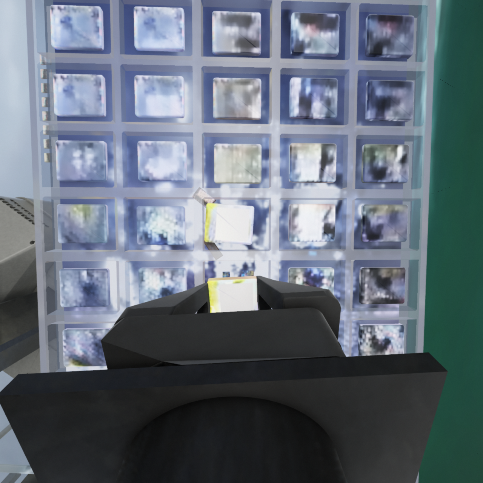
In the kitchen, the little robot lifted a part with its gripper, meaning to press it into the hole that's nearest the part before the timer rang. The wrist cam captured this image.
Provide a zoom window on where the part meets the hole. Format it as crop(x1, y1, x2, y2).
crop(160, 230, 300, 370)
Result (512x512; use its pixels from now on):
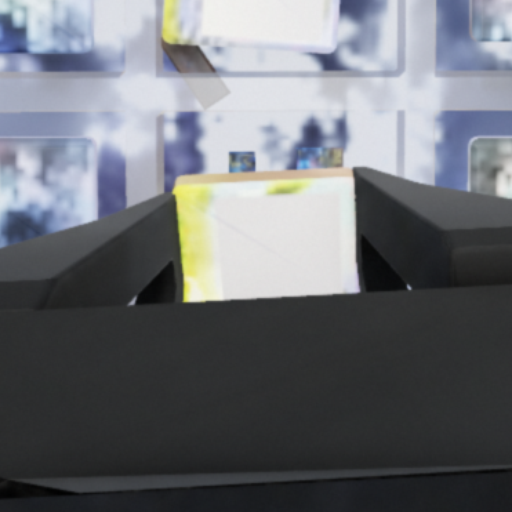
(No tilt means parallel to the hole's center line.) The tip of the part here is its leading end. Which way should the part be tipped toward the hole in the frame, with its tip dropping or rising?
dropping
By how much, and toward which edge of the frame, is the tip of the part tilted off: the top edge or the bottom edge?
16° toward the top edge
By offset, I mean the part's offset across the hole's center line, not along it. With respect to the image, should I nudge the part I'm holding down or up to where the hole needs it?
up
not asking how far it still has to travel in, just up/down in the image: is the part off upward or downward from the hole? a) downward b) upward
a
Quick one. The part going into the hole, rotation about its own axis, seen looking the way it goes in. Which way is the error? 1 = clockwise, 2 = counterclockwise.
2
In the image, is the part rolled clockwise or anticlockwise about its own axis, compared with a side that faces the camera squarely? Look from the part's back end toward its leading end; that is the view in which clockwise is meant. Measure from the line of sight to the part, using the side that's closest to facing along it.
anticlockwise
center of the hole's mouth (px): (281, 206)
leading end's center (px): (268, 234)
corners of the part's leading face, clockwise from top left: (173, 173), (355, 164), (357, 291), (185, 300)
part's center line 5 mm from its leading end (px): (268, 248)
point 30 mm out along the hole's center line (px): (284, 252)
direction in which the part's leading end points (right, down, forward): [-0.03, -0.32, 0.95]
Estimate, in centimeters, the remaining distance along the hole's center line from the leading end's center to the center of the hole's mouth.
Unclear from nearly end-on: about 0.00 to 1.00 cm. A look from the side would settle it.
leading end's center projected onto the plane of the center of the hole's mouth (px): (268, 227)
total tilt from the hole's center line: 16°
